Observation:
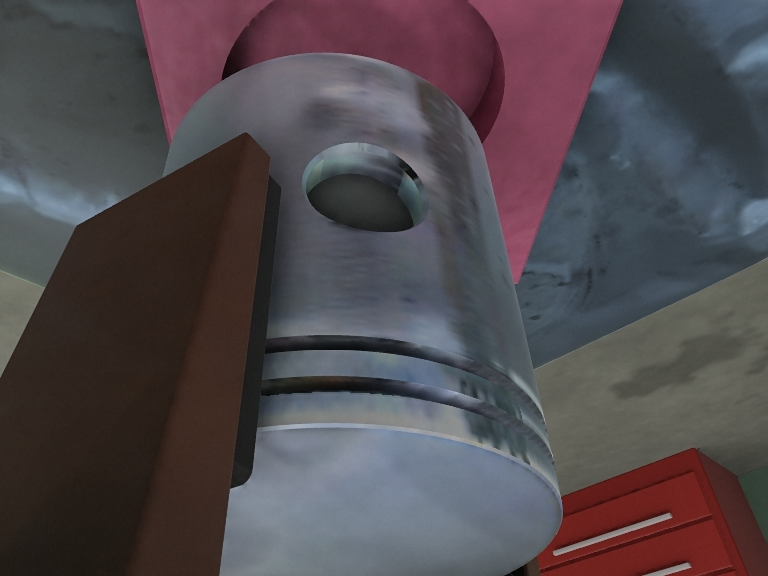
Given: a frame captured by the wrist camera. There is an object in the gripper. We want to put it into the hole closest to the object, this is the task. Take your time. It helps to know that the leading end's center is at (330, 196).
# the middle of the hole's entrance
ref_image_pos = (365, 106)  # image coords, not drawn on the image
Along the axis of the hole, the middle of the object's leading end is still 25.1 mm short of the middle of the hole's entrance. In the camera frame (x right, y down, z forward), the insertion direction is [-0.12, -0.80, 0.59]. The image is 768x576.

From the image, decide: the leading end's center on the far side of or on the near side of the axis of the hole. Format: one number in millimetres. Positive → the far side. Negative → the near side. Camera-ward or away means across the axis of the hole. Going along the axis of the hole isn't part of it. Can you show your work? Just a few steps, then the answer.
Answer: Leading end at (330, 196), hole at (365, 106)
Gap along the axis ≈ 25.1 mm
Pushed straight in, it lands at (320, 106)
Its miss has a component of 5.7 px to the near side
Scale that way ≈ 4.04 px/mm
Offset = 5.7 / 4.04 = 1.4 mm
Answer: -1.4

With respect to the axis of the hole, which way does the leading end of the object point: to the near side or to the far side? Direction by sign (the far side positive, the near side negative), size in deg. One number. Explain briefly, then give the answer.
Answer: If it were straight, the object would be seen about 46° from end-on
It's seen about 42° from end-on
Its back end leans 46 - 42 = 4° to the near side, so its leading end points to the far side
Answer: 4

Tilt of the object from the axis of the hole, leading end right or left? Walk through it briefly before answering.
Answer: Leading end at (330, 196)
50 mm back along its center line: (328, 453)
If it were straight, that would be at (358, 462)
The difference has a component of 27.8 px left
At about 7.56 px/mm, that's 27.8 / 7.56 = 3.7 mm
Its back end leans asin(3.7 / 50) = 4° that way, so its leading end points right
Answer: right
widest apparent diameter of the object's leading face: 321 px
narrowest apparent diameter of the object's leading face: 244 px
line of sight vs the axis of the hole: 39°
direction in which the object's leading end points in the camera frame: [-0.05, -0.76, 0.65]
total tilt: 6°
